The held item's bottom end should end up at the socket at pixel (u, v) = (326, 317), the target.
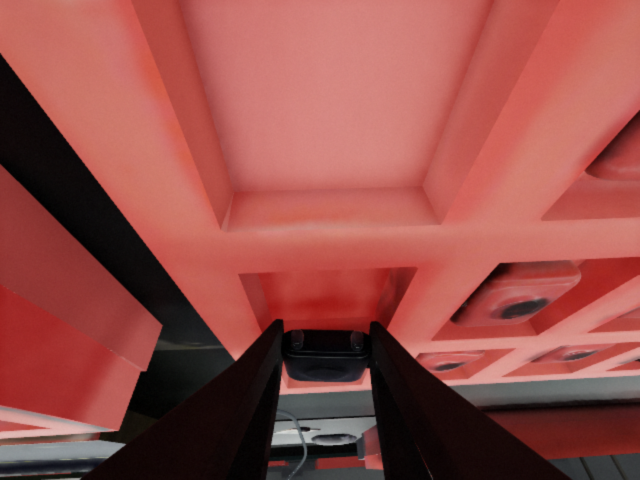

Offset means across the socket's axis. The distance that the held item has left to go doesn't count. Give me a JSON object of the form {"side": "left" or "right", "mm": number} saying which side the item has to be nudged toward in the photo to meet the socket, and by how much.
{"side": "right", "mm": 1.0}
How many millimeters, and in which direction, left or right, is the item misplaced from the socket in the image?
1.0 mm, left
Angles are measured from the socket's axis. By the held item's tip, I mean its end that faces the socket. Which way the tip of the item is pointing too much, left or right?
It points too much to the right.
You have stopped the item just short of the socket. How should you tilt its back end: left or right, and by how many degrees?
Right, 4°
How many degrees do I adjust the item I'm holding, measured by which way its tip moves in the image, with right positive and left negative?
-4°
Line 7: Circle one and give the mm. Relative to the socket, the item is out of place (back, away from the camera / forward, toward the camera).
Back, away from the camera, 27.9 mm
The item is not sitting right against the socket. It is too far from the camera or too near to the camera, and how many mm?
Too far from the camera, by 27.9 mm.
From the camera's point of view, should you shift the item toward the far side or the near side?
The near side
